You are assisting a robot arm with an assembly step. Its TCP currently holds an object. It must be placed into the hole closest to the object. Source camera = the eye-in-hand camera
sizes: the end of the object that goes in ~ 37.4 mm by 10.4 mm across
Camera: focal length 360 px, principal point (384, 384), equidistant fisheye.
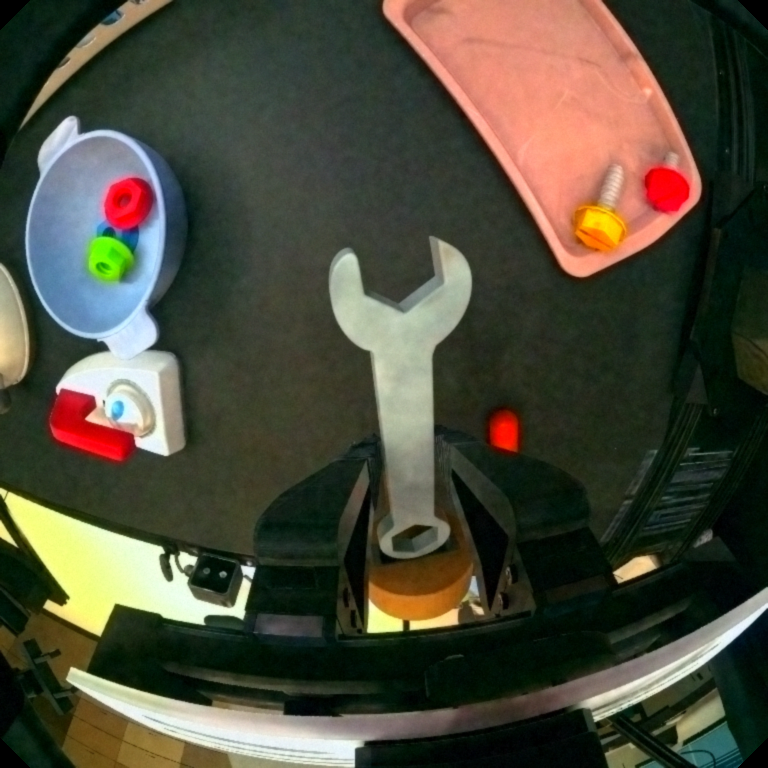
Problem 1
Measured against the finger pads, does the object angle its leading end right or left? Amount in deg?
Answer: 1° right
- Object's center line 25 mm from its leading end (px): (413, 526)
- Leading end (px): (415, 549)
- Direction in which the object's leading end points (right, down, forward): [0.10, 0.84, 0.54]
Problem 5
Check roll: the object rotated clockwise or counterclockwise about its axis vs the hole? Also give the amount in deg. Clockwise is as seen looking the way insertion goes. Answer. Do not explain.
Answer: 1° counterclockwise
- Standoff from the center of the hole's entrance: 0.0032 m
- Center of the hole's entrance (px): (415, 547)
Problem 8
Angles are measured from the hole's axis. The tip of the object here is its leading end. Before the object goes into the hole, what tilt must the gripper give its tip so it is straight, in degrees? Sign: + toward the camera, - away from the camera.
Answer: +8°
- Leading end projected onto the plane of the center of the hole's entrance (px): (415, 553)
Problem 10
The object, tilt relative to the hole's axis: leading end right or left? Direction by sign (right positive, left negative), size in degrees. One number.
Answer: 0
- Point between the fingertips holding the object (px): (406, 437)
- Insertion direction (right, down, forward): [0.11, 0.90, 0.42]
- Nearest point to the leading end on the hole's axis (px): (414, 544)
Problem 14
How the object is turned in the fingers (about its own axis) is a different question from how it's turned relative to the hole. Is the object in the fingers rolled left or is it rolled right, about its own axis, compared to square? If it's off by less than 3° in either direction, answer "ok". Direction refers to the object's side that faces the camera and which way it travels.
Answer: Right
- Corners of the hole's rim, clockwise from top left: (377, 545), (446, 530), (453, 548), (381, 564)
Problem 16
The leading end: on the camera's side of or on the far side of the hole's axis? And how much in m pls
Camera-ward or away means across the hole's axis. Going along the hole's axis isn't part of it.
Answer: 0.0044 m to the camera's side
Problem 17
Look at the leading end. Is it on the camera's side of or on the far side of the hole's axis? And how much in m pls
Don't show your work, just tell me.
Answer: 0.0044 m to the camera's side
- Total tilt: 8°
